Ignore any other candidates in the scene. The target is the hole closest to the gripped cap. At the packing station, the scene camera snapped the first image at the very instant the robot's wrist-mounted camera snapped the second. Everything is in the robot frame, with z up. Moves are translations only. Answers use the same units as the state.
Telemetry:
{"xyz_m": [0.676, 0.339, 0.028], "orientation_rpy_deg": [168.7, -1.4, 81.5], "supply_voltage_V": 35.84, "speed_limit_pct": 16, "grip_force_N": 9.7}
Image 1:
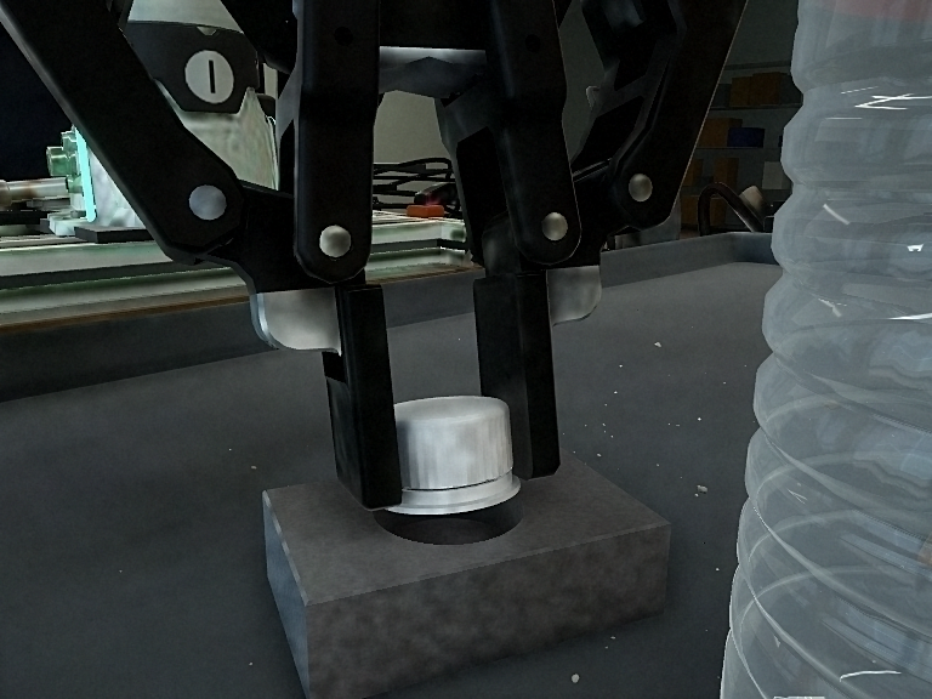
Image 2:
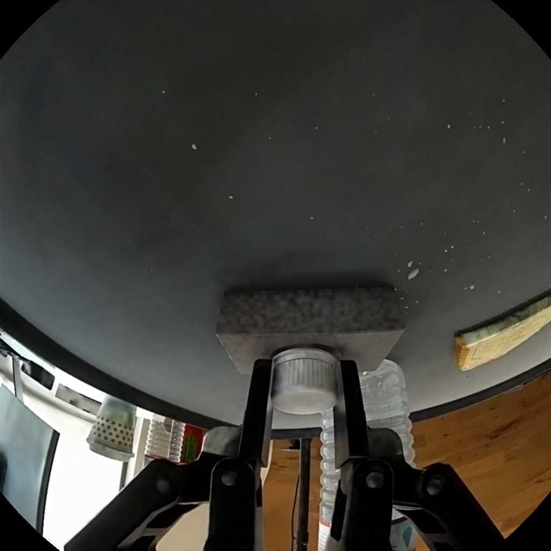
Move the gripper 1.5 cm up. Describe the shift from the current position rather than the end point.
[0.000, 0.000, 0.015]
